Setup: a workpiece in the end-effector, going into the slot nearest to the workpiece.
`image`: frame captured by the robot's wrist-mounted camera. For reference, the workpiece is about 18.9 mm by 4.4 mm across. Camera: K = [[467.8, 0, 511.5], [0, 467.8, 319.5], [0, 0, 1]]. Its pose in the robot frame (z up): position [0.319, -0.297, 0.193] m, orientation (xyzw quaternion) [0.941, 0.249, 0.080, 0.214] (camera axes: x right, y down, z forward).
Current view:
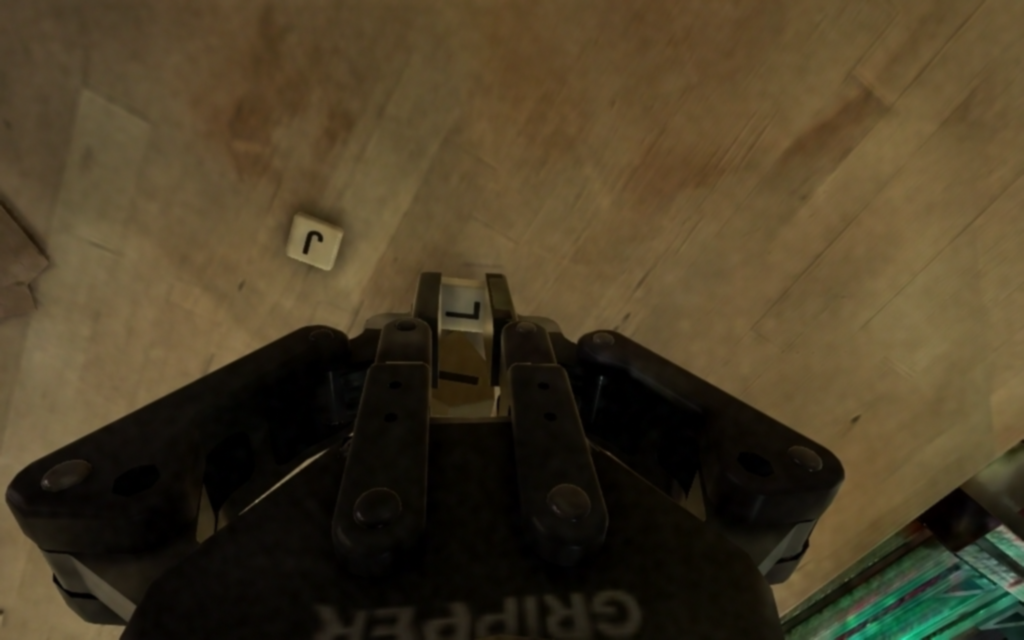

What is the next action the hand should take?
Swing the workpiece's rear end 8° right and 11° away from the camera, pivoting on its leading end. Roll it 3° counterclockwise, as seen from its rear end. Shift the workpiece 5 mm away from the camera. Then guide it straight in.
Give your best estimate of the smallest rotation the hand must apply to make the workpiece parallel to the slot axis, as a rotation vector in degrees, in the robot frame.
[-10, -3, -8]
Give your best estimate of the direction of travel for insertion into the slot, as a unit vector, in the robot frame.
[0.29, -0.96, 0.00]
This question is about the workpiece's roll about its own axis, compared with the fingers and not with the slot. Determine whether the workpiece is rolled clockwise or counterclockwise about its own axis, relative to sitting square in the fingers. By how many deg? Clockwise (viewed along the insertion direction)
7° clockwise
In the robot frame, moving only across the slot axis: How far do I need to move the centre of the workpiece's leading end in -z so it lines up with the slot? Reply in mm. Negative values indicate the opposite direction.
5
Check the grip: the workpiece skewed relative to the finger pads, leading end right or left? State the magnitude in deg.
0°
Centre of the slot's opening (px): (452, 376)
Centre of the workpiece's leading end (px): (463, 328)
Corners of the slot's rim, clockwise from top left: (427, 368), (479, 377), (478, 385), (425, 376)
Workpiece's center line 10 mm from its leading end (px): (464, 304)
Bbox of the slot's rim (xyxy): [425, 368, 479, 385]
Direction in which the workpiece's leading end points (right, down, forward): [-0.09, 0.80, 0.59]
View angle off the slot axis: 57°
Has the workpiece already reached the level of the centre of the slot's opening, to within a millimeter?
No
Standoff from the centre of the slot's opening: 24 mm
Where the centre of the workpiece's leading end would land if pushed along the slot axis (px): (451, 383)
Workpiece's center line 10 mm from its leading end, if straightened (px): (468, 302)
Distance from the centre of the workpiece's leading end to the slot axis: 5 mm
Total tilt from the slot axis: 13°
